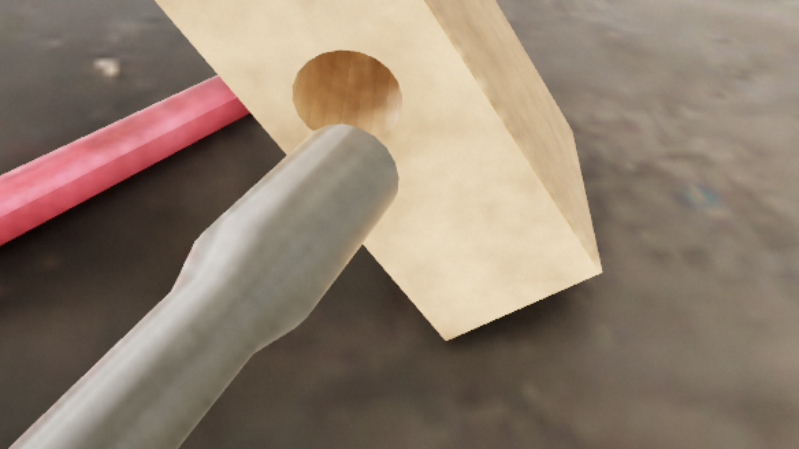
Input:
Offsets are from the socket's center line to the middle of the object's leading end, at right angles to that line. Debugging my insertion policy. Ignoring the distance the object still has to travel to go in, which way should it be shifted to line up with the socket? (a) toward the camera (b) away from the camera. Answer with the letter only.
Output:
b
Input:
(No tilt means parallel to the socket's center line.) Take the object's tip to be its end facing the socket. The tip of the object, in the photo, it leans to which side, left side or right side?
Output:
right
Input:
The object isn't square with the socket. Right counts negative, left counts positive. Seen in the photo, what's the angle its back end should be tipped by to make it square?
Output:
-18°
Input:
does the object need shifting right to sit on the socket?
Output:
no
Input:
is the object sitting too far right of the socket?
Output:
yes
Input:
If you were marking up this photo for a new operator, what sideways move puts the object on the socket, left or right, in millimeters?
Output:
Left, 1.6 mm
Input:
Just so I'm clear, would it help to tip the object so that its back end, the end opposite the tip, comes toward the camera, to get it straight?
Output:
No
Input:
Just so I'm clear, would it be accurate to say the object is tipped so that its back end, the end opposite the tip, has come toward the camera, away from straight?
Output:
Yes
